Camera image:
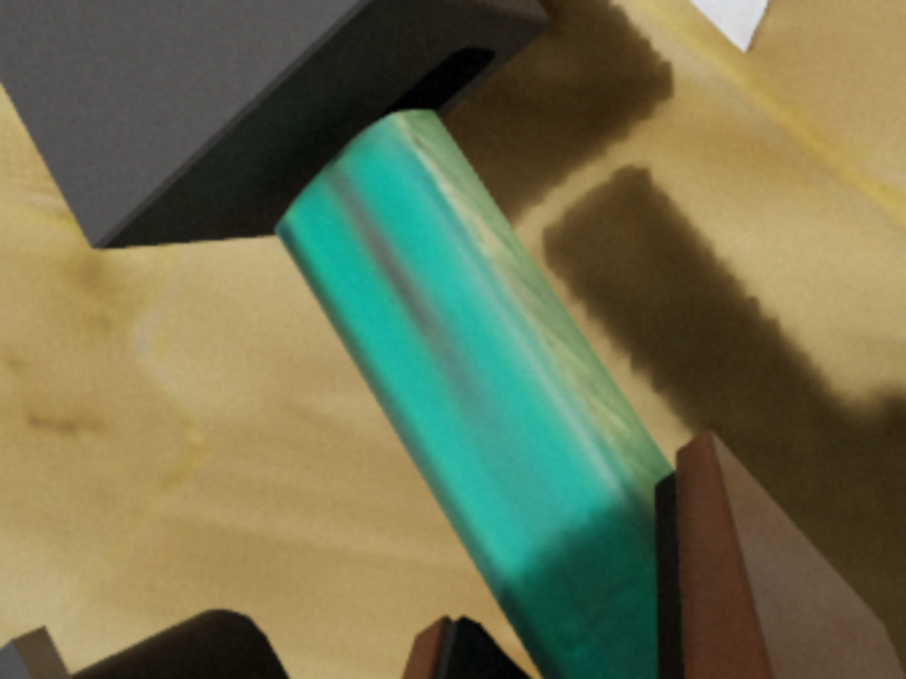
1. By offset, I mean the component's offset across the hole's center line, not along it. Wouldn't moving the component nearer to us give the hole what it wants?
No
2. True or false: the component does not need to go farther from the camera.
False
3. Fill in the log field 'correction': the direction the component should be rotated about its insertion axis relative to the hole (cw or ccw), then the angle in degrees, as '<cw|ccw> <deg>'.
cw 7
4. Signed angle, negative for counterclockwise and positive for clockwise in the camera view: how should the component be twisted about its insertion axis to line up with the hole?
7°
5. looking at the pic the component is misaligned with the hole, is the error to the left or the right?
to the left
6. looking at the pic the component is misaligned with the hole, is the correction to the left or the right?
to the right
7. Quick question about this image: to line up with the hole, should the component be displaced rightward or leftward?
It should be displaced rightward.
